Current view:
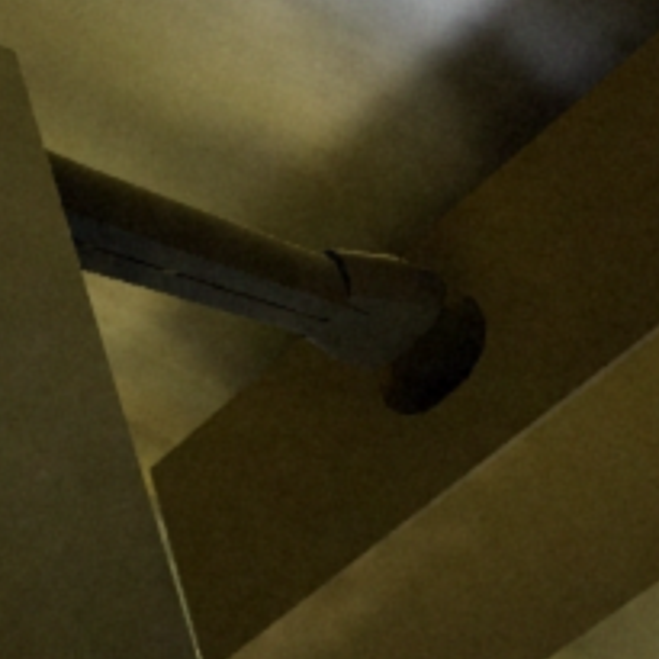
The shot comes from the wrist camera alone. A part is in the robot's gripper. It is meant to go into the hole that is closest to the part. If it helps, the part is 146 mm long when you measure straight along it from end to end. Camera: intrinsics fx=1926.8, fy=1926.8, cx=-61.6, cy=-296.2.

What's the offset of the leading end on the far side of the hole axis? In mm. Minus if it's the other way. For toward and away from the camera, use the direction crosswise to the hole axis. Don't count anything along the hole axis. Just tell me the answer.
3

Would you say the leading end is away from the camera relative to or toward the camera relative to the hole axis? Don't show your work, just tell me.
away

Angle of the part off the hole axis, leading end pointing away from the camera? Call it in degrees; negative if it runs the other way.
-1

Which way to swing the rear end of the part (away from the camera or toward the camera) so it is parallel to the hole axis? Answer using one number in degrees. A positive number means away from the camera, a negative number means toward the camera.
-1

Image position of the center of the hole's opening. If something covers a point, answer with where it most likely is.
(431, 355)

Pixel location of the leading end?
(410, 324)

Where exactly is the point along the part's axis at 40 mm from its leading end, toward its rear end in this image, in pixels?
(107, 219)

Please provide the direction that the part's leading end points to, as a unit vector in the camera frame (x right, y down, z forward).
[0.81, 0.39, 0.45]

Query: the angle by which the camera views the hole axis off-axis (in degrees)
43°

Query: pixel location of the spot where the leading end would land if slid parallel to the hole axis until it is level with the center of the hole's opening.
(419, 327)
